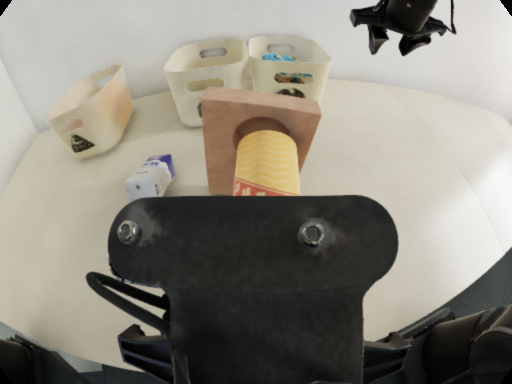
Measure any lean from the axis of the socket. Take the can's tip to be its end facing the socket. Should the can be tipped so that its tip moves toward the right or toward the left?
Its tip should move toward the right.
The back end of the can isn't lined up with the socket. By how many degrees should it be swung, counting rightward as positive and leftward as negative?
-2°
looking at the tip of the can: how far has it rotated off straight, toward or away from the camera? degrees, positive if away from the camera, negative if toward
-9°
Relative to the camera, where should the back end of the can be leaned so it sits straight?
Toward the camera
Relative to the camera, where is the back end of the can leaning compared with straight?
Away from the camera
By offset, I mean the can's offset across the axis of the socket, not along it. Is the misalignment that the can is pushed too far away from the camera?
Yes
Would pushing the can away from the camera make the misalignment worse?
Yes
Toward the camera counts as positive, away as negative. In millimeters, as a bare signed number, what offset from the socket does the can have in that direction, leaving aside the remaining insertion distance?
-6.4
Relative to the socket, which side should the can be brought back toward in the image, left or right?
Left
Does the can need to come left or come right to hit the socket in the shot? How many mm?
Left, 6.4 mm
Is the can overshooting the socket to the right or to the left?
right
